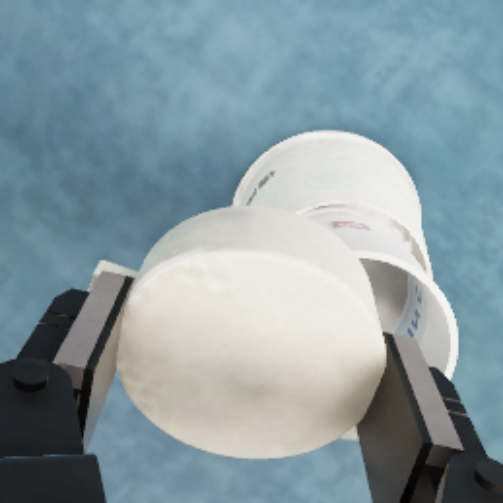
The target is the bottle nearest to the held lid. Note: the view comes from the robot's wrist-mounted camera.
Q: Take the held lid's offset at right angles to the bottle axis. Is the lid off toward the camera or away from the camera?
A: toward the camera
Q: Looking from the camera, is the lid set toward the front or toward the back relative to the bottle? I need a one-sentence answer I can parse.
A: It is set toward the front.
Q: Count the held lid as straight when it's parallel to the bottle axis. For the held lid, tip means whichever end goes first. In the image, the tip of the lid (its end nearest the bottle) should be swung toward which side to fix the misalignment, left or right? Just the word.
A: left
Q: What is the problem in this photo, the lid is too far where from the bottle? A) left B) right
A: A
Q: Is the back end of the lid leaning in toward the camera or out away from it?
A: away
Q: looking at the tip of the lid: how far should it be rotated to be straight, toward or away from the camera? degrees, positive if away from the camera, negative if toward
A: +16°
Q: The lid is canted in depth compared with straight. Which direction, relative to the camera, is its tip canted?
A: Toward the camera
